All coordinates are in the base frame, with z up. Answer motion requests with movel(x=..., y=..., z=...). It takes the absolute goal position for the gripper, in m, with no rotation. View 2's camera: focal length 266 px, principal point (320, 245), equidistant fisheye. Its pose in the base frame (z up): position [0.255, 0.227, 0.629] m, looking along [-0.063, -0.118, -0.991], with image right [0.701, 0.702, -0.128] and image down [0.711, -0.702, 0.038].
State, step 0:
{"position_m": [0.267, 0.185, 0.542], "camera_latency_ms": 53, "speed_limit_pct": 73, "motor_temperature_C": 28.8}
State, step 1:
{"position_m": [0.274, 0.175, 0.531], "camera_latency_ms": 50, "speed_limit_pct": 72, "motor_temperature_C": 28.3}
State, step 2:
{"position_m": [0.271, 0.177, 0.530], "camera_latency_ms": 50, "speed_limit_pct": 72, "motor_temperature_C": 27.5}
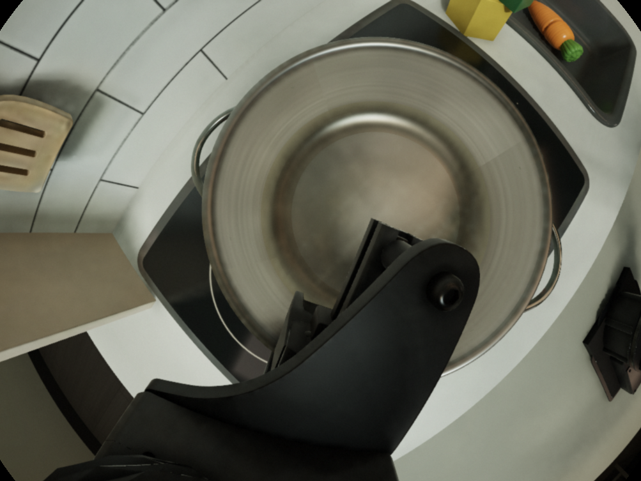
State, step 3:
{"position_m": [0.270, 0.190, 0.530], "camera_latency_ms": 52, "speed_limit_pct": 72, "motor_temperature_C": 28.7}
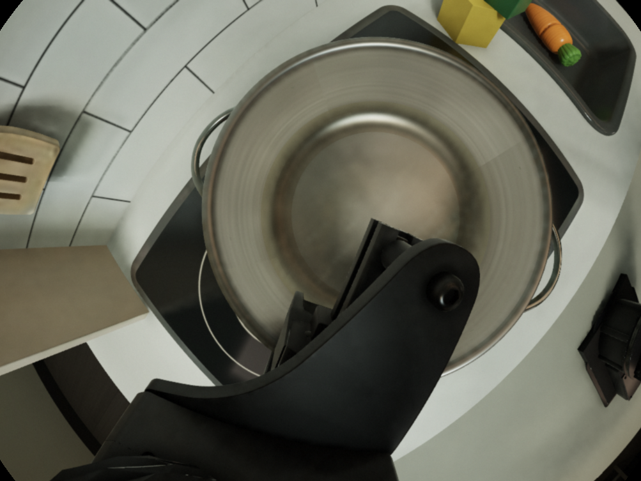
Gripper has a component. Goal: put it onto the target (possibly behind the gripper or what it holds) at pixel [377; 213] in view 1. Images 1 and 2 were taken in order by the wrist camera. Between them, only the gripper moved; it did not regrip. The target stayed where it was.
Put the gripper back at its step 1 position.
movel(x=0.274, y=0.175, z=0.531)

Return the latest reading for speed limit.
72%

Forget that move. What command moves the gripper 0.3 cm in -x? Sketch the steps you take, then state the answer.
Now at [0.270, 0.190, 0.530]
Move by [-0.003, 0.000, 0.000]
x: 0.270 - 0.003 = 0.267
y: 0.190 + 0.000 = 0.190
z: 0.530 + 0.000 = 0.530
Final answer: movel(x=0.267, y=0.190, z=0.530)
